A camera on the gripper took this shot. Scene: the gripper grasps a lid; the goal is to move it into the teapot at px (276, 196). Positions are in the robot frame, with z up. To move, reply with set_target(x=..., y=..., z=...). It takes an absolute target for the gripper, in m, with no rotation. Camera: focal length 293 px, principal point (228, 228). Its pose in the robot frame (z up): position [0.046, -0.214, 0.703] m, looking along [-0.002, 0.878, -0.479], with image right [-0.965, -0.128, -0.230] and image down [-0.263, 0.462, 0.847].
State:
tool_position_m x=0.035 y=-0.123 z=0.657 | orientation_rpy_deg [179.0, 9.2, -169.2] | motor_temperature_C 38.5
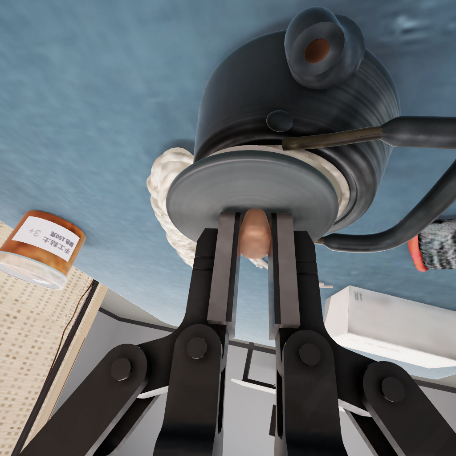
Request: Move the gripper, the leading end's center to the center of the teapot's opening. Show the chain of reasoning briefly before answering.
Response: Now at x=0.035 y=-0.123 z=0.657
Move by x=-0.012 y=0.012 z=-0.011
x: 0.035 - 0.012 = 0.023
y: -0.123 + 0.012 = -0.111
z: 0.657 - 0.011 = 0.646
Final answer: set_target(x=0.023, y=-0.111, z=0.646)
